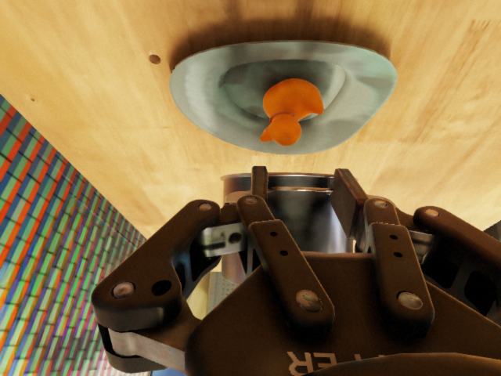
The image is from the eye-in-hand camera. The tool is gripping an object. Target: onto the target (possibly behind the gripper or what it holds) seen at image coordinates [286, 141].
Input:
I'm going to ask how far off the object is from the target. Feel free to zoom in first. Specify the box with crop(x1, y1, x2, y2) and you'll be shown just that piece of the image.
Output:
crop(160, 60, 360, 260)
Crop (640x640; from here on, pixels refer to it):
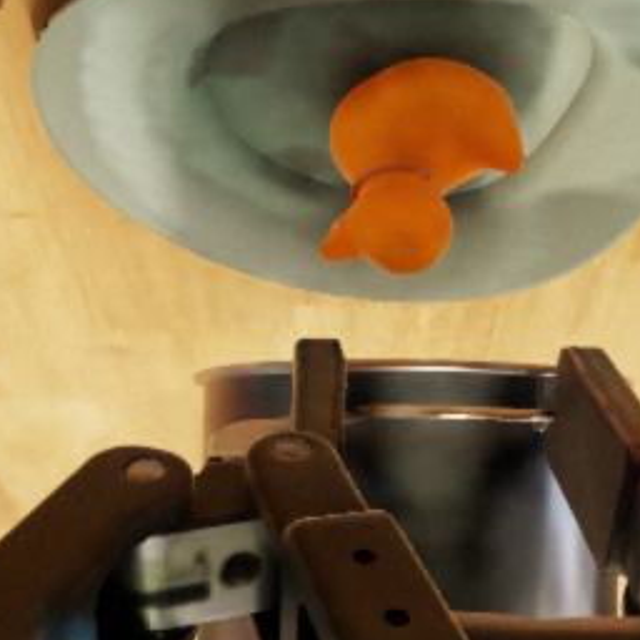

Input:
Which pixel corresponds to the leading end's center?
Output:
[407, 379]

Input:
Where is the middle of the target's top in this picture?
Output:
[404, 261]

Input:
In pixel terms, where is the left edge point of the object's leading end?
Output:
[195, 376]

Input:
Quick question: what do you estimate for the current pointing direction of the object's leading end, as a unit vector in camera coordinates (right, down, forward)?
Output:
[0.02, -1.00, 0.05]

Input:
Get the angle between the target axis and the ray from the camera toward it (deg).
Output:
53 deg

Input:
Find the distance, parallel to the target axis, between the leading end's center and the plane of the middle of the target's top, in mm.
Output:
32.5 mm

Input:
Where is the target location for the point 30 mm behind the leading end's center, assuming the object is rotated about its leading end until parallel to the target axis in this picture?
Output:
[409, 503]

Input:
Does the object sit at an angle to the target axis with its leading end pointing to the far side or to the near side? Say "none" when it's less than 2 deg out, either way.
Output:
near side

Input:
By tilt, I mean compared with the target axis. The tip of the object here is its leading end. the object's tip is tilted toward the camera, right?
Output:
yes

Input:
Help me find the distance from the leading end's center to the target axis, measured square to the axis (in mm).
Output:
0.4 mm
